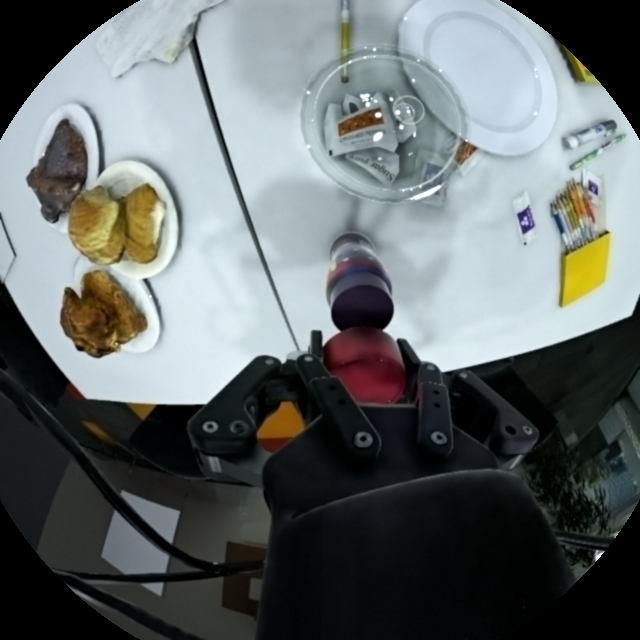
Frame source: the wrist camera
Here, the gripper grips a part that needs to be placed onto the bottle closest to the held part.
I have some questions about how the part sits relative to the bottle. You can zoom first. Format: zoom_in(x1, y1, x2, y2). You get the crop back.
zoom_in(280, 240, 470, 430)
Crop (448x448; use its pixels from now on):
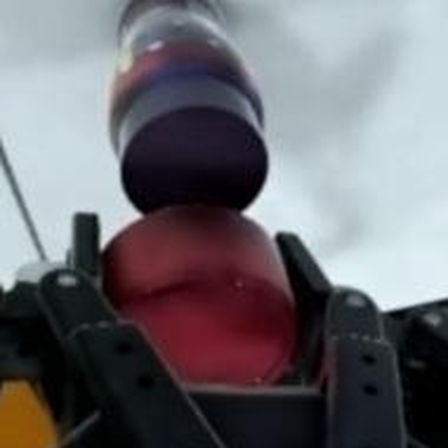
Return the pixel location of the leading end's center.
x=187, y=280
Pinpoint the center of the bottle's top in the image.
x=195, y=172
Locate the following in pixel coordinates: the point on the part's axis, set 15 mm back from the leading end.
x=191, y=319
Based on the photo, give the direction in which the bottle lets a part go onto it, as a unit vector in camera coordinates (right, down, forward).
[0.04, -0.59, 0.81]
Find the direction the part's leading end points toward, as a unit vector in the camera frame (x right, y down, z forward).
[0.05, -0.55, 0.84]
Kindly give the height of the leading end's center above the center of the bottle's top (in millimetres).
20
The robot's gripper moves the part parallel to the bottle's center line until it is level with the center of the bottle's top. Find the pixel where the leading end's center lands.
x=182, y=233
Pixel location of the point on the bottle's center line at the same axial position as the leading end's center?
x=202, y=216
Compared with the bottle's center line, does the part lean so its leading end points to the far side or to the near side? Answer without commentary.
far side
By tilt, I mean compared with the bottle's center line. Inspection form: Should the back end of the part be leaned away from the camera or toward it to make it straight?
The back end should be leaned 3° away from the camera.
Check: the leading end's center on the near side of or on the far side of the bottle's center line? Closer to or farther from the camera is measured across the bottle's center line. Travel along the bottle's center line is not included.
far side
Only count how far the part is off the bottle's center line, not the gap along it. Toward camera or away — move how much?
22 mm toward the camera.
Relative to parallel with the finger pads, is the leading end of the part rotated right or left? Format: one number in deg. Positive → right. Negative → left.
+1
